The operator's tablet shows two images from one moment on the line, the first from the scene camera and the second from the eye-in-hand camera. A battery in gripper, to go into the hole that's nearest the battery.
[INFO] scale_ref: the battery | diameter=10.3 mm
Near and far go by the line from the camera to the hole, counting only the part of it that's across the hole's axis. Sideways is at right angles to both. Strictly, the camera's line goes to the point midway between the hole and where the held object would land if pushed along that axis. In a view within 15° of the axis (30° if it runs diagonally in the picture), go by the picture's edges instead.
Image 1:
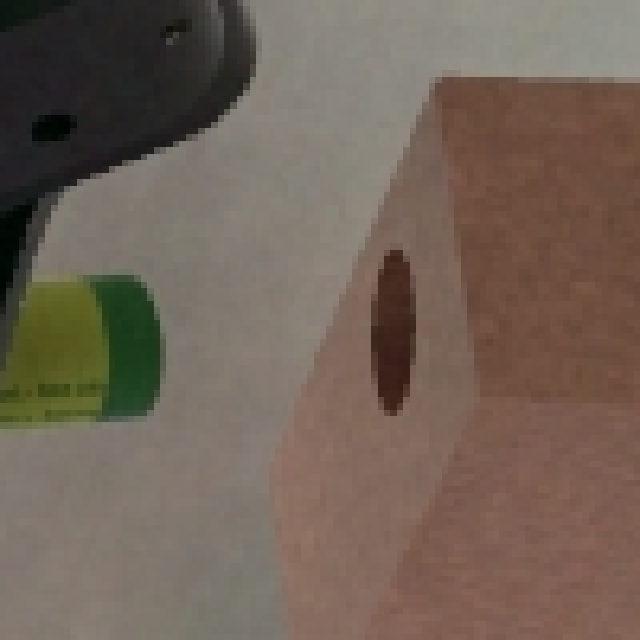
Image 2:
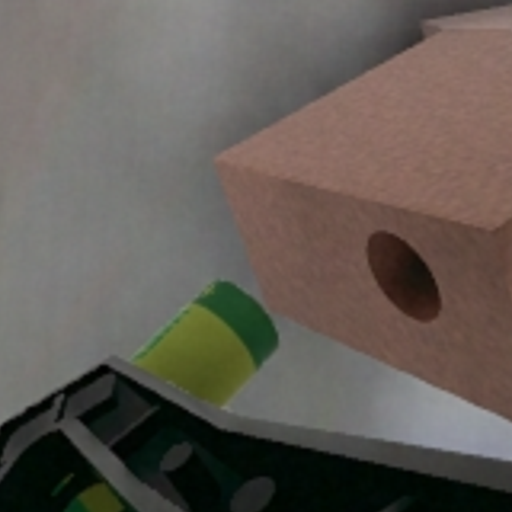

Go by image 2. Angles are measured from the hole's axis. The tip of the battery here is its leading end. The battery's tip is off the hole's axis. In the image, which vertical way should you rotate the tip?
Down

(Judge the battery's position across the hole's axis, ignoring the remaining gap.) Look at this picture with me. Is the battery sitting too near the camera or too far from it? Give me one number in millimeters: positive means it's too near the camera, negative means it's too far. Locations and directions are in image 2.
-5 mm

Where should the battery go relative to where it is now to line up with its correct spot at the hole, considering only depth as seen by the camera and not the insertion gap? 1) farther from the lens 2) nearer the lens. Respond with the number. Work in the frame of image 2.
2

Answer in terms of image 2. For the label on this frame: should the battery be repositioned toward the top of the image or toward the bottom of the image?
Bottom

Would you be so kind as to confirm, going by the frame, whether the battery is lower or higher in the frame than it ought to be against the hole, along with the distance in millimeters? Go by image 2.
Higher, 6 mm
